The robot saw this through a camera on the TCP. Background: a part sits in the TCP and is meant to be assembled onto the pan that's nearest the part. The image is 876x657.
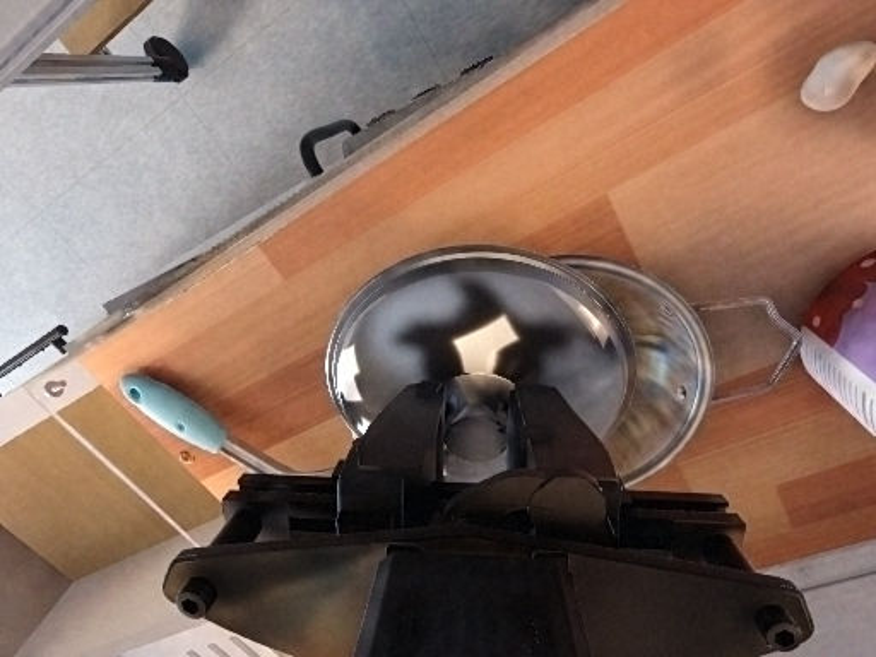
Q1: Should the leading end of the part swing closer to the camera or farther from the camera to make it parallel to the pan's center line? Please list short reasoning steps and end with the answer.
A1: If it were straight, the part would be seen about 33° from end-on
It's seen about 40° from end-on
Its back end leans 40 - 33 = 7° farther from the camera, so its leading end points closer to the camera
So: farther

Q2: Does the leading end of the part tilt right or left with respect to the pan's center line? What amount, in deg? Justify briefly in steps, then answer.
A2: Leading end at (477, 382)
20 mm back along its center line: (476, 431)
If it were straight, that would be at (475, 423)
The difference has a component of 0.5 px left
At about 3.76 px/mm, that's 0.5 / 3.76 = 0.1 mm
Its back end leans asin(0.1 / 20) = 0° that way
So: 0°

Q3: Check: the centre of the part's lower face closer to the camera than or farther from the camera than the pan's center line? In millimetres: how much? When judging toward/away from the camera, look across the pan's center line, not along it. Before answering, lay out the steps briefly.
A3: Leading end at (477, 382), pan at (559, 395)
Gap along the axis ≈ 13.7 mm
Pushed straight on, it lands at (478, 359)
Its miss has a component of 43.3 px closer to the camera
Scale that way ≈ 2.6 px/mm
Offset = 43.3 / 2.6 = 16.7 mm
So: closer, 16.7 mm

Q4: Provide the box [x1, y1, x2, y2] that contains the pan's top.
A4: [414, 255, 715, 504]

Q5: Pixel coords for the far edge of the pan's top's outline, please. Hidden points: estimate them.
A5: (565, 504)

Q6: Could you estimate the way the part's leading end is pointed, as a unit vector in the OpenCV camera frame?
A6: [0.07, -0.56, 0.82]

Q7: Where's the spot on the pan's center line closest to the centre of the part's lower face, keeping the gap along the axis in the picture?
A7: (564, 421)

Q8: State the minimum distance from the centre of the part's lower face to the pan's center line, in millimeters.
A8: 30.0 mm
